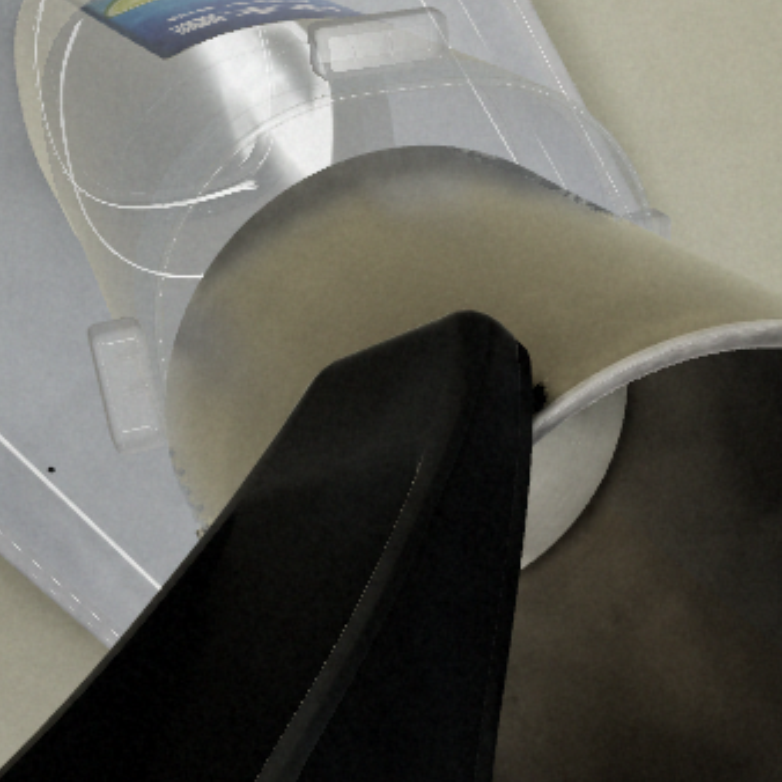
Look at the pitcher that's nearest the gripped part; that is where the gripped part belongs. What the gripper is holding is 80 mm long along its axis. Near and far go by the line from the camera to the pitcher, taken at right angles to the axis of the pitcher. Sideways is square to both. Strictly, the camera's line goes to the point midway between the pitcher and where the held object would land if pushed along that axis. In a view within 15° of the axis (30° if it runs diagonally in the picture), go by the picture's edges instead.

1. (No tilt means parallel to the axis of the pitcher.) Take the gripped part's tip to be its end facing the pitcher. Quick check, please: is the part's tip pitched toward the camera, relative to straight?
No

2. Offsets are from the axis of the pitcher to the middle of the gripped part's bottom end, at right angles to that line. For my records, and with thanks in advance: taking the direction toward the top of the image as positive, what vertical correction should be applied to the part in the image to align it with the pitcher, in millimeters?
+6.7 mm
